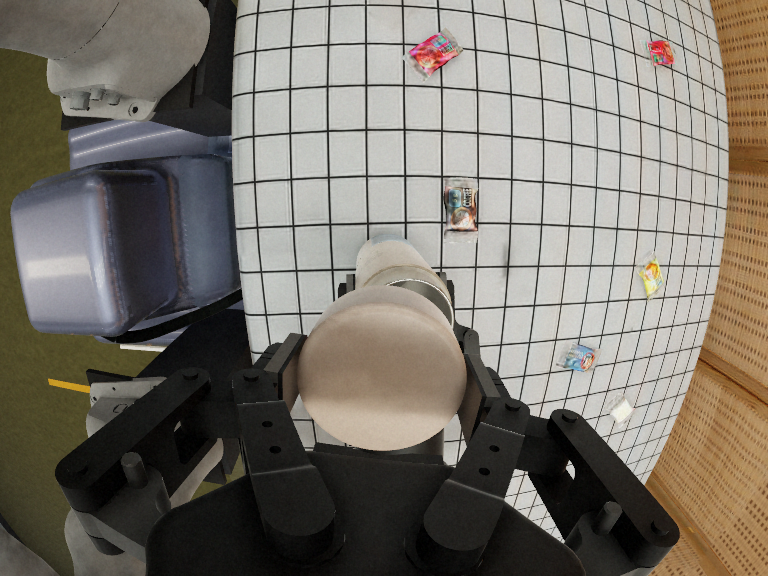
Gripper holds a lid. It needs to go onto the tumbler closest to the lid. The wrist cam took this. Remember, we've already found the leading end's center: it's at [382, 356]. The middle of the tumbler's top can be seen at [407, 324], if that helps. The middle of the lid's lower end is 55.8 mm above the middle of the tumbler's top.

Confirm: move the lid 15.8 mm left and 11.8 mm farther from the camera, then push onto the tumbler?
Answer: No. That move goes the wrong way. Swing the lid's tail end 5 deg right and 3 deg farther from the camera, pivoting on its leading end. Move the lid 15.8 mm right and 11.8 mm farther from the camera. Then guide it straight on.
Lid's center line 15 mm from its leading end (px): [381, 373]
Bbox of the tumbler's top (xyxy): [359, 277, 454, 367]
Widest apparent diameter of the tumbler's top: 96 px
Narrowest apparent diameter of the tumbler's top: 87 px
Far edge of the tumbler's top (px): [417, 365]
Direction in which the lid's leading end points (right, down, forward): [0.03, -0.25, 0.97]
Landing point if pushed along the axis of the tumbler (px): [377, 312]
